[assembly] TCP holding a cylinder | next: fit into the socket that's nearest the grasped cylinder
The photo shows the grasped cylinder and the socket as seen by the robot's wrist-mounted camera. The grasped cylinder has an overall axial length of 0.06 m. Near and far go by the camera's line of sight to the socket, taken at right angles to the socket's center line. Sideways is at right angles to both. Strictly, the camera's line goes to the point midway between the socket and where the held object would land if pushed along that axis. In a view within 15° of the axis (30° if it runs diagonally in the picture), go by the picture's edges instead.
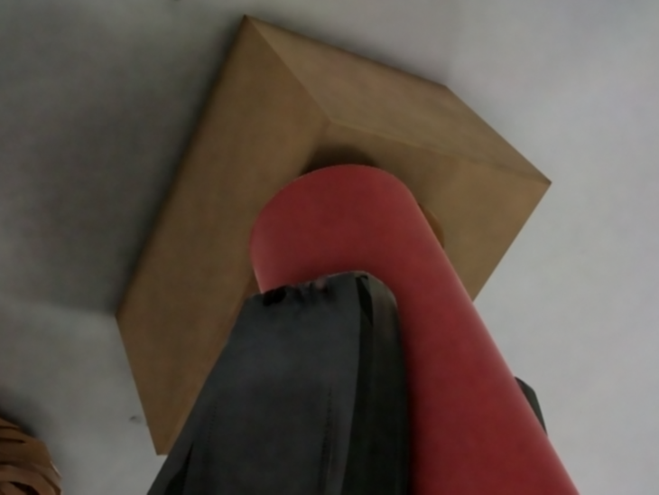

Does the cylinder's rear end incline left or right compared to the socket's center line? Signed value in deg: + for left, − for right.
9

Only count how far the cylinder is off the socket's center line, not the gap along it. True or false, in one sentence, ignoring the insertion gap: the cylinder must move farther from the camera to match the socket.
True, it must move farther from the camera.

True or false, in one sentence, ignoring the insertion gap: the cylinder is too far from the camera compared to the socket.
False, it is not too far from the camera.
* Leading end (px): (334, 234)
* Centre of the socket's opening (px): (371, 267)
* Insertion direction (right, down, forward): [-0.39, -0.58, 0.71]
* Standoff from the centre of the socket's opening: 4.0 mm
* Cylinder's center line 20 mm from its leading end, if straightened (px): (388, 313)
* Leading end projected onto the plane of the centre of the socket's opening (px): (325, 220)
